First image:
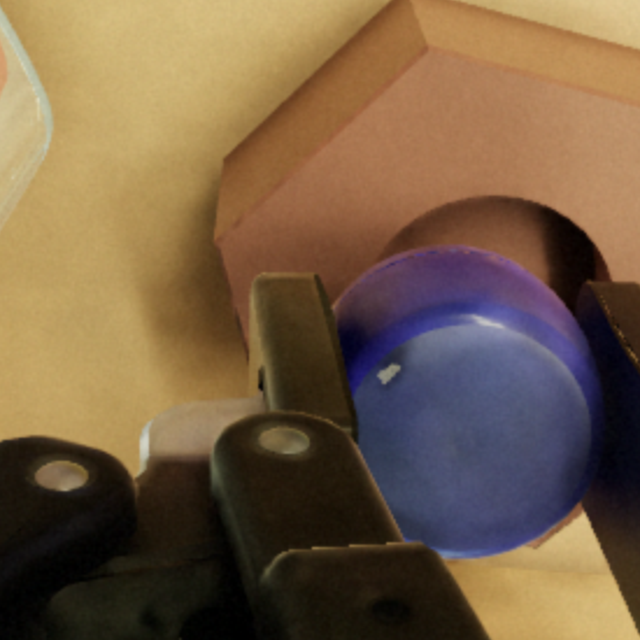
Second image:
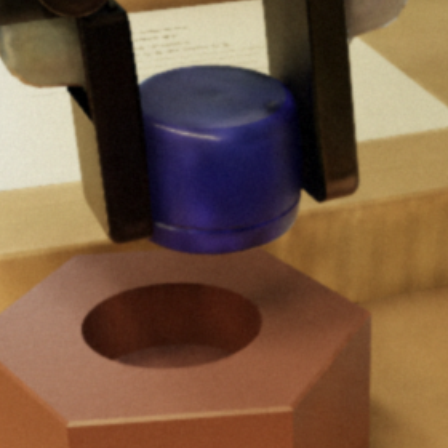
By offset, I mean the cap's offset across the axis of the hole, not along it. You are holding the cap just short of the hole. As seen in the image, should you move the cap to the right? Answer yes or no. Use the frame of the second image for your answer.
No

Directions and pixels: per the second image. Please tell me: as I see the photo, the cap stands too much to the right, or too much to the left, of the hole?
Too much to the right

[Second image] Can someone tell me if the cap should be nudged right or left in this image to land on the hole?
It should be nudged left.

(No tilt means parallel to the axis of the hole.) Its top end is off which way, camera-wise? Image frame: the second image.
Toward the camera.

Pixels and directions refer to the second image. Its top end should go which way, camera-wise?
Away from the camera.
